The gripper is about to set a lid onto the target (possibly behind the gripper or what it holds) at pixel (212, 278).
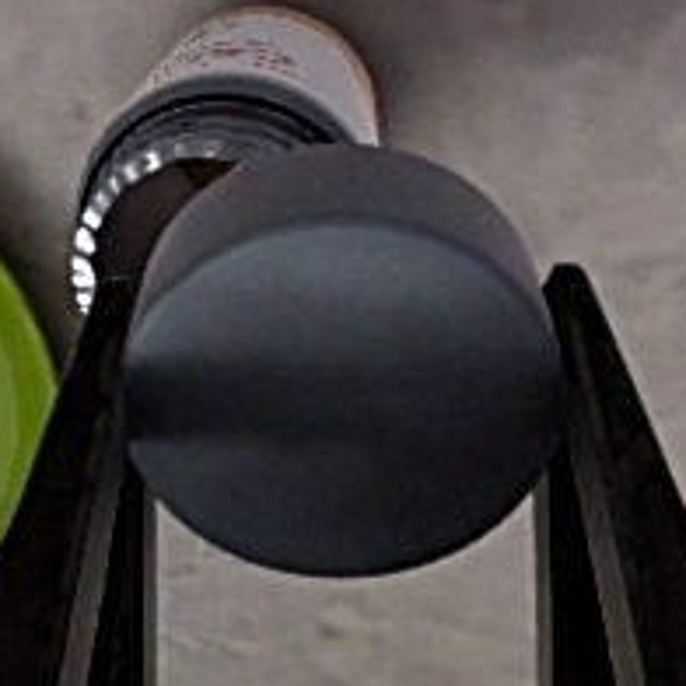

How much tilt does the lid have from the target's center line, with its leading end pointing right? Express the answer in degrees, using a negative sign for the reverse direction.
-2
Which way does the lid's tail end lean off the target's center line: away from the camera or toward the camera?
away
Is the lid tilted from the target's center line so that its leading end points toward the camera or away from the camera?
toward
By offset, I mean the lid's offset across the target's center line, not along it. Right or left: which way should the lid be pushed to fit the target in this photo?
It should be pushed to the left.
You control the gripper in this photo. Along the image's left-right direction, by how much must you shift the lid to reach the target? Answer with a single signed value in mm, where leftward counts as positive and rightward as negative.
+18 mm
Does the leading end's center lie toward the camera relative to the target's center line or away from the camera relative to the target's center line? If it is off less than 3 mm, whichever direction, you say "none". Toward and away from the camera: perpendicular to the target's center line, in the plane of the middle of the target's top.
toward
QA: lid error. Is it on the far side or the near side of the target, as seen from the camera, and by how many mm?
Near side, 6 mm
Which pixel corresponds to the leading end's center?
[341, 331]
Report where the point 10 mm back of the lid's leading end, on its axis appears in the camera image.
[341, 378]
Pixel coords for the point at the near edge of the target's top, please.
[233, 141]
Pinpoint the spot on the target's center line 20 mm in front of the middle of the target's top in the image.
[194, 336]
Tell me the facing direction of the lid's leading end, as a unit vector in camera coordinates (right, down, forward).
[0.06, -0.52, 0.85]
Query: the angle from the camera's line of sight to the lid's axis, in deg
32
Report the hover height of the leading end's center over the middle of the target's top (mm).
25
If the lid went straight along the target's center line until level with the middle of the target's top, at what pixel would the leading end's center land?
[342, 259]
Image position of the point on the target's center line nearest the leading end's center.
[189, 352]
